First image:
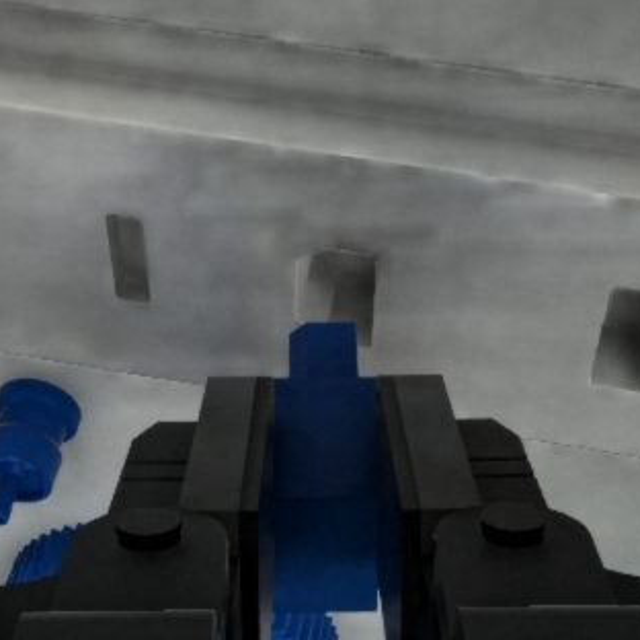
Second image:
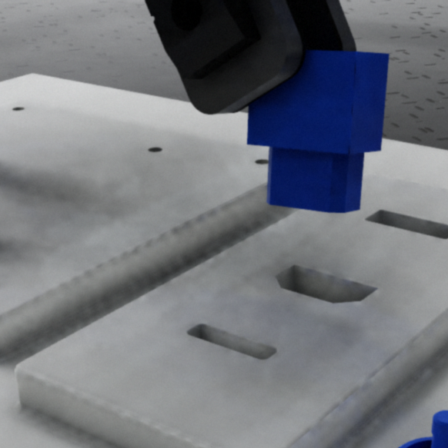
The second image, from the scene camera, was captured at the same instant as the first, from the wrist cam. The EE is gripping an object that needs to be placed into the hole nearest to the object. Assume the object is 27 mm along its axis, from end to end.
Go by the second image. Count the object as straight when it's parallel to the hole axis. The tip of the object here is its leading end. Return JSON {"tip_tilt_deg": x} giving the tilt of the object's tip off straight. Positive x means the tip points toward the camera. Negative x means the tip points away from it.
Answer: {"tip_tilt_deg": 12.7}

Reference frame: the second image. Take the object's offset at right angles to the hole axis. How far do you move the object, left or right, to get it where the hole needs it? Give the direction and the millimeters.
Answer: 2.6 mm right

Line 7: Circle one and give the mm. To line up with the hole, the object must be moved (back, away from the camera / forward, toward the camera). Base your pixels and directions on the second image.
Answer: Forward, toward the camera, 2.7 mm

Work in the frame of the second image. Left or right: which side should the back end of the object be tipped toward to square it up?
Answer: Left

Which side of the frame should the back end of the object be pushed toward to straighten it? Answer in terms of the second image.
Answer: Left

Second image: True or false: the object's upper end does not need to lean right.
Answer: true
